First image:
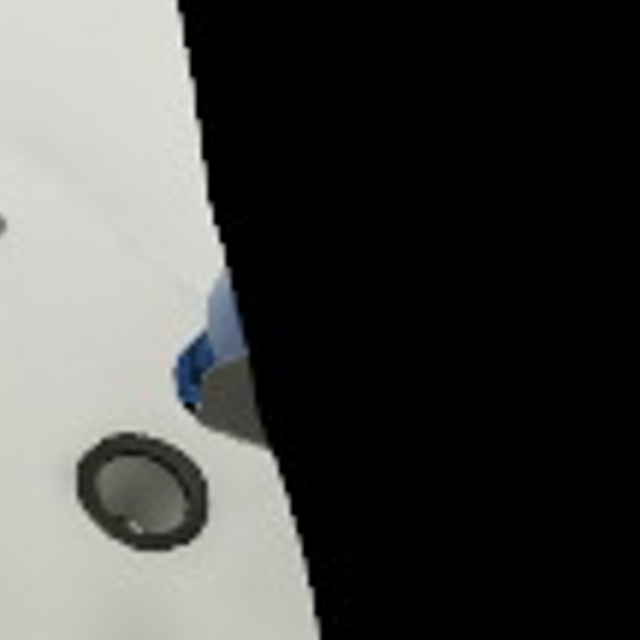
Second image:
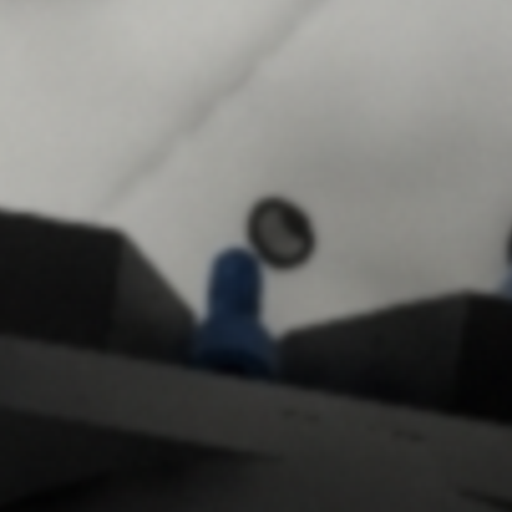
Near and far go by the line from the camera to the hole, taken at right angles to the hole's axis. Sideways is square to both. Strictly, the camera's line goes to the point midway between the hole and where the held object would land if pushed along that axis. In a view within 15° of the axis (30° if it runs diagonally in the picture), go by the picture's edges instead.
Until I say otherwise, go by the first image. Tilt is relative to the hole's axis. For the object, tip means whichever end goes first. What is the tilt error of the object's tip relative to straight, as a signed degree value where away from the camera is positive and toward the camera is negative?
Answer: +26°

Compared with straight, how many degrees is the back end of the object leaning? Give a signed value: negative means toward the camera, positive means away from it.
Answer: -26°
